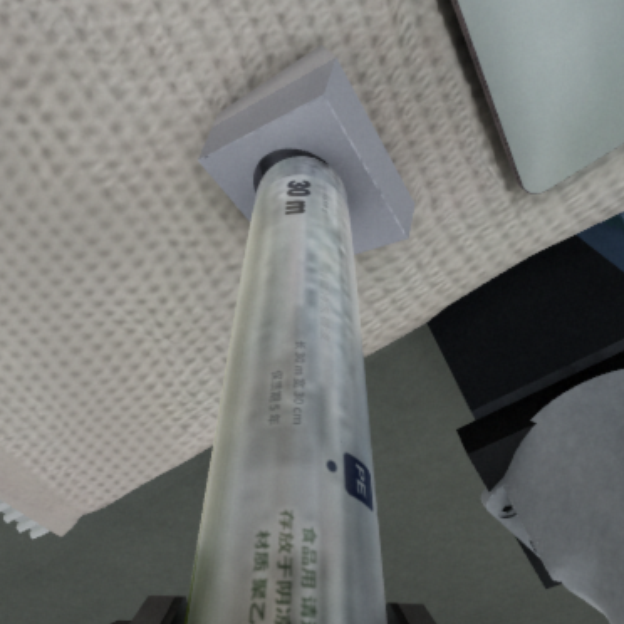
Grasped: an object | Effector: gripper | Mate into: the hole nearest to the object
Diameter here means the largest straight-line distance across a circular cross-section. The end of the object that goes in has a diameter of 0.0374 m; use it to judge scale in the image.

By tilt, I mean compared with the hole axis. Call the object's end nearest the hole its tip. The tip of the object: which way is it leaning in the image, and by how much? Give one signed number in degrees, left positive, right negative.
7°

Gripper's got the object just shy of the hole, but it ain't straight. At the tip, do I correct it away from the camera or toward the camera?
Toward

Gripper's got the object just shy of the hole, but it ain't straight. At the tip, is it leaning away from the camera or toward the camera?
Away

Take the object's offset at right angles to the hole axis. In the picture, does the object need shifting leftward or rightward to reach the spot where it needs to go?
It needs shifting leftward.

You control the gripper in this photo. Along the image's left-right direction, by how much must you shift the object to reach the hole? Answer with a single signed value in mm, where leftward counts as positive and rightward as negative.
+3 mm

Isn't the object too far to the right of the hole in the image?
Yes
